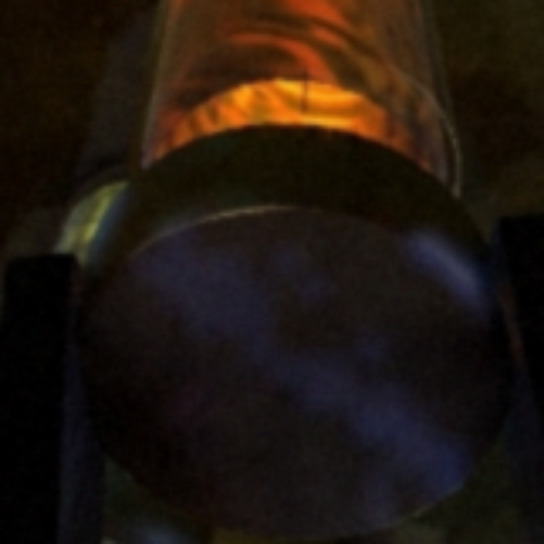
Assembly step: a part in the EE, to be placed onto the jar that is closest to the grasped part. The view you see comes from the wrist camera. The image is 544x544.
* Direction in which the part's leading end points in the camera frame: [0.09, -0.48, 0.87]
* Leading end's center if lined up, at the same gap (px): (285, 299)

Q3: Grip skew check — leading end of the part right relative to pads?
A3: Yes
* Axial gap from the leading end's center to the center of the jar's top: 8.2 mm
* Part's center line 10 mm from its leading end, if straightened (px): (281, 371)
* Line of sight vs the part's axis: 39 degrees
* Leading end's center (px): (286, 303)

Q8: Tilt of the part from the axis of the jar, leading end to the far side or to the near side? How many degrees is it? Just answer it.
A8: 5 degrees to the far side
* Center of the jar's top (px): (289, 250)
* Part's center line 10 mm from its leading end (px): (284, 365)
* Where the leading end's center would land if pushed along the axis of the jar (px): (289, 254)

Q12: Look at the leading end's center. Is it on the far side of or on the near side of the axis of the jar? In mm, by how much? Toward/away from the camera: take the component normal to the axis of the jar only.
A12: 0.6 mm to the far side
